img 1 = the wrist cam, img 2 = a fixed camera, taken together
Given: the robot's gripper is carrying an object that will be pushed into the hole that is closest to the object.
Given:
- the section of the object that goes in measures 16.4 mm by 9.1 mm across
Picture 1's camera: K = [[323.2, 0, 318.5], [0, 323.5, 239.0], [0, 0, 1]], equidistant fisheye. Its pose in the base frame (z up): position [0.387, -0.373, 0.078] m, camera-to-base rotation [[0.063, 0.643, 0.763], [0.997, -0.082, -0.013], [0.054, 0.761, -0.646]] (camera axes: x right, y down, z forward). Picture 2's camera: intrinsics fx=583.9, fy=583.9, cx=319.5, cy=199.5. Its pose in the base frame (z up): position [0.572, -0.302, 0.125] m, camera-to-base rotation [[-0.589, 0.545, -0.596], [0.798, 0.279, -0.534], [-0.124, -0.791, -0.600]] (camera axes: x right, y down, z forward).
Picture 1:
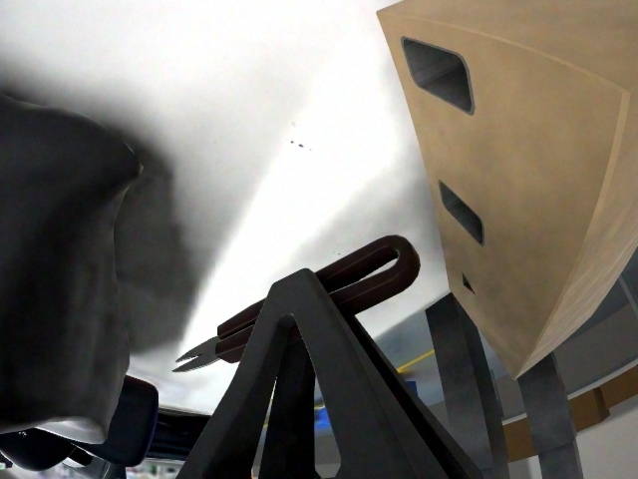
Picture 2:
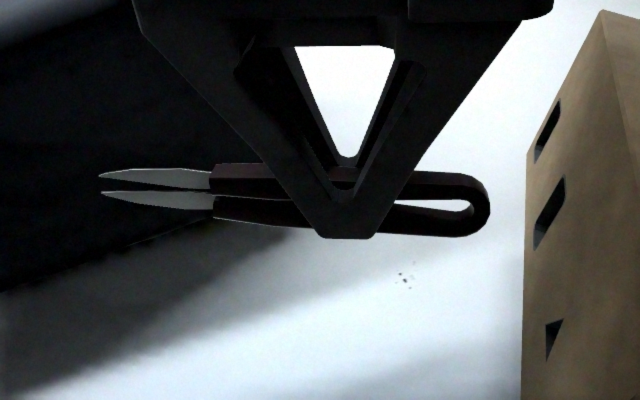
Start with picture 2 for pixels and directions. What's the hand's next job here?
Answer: Tilt the object's tail end 14 degrees up in the image, pivoting on its leading end. Roll it 7 degrees clockwise, as seen from its tail end. Shift the object 3.3 mm up in the image and 3.3 mm away from the camera. Then guide it straight in.

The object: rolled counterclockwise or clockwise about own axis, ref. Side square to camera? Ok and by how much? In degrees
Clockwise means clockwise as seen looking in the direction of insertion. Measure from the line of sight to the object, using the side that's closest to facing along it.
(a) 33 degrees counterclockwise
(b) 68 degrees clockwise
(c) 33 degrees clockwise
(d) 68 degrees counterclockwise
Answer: c

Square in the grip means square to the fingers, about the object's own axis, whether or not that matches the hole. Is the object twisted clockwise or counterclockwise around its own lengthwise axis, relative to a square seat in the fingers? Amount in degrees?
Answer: 6 degrees counterclockwise

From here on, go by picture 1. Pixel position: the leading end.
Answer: [415, 250]

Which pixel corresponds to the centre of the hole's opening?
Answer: [461, 212]

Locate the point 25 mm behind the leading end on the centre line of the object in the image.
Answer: [339, 290]

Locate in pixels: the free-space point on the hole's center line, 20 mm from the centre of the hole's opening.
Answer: [399, 251]

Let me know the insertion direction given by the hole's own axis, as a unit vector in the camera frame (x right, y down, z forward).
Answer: [0.85, -0.51, -0.07]

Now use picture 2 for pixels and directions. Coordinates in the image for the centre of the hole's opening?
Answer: [548, 213]

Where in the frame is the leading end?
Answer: [489, 207]

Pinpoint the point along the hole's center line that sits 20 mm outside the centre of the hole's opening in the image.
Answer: [475, 189]

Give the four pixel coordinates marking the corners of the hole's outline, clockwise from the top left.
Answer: [563, 173], [565, 200], [534, 251], [534, 224]

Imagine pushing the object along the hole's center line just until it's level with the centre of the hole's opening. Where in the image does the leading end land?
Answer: [547, 226]

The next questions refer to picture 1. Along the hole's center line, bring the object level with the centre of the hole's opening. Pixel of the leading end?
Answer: [460, 221]

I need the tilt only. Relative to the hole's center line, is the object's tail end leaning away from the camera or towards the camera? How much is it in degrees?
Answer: 14 degrees away

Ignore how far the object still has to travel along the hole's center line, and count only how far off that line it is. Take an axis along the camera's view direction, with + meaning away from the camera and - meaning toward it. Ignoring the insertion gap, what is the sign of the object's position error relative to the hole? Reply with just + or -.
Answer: +

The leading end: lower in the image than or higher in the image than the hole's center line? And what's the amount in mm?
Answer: 2.1 mm lower

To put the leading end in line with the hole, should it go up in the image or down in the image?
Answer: Up
